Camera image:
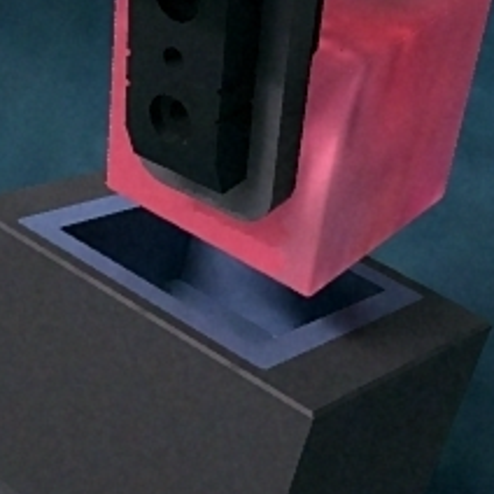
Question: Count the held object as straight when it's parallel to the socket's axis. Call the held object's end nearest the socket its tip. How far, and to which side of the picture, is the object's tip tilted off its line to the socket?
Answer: 7° to the right
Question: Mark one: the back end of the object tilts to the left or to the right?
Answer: left
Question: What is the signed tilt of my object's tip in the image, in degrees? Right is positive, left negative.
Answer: 7°
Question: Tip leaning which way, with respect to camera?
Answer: Away from the camera.
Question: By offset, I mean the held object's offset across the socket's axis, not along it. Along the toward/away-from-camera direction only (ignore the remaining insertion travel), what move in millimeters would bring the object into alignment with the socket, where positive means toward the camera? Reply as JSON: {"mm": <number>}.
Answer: {"mm": -2.2}
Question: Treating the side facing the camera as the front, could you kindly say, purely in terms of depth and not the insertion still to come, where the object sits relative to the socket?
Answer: In front of it
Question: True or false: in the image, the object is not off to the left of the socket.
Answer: True
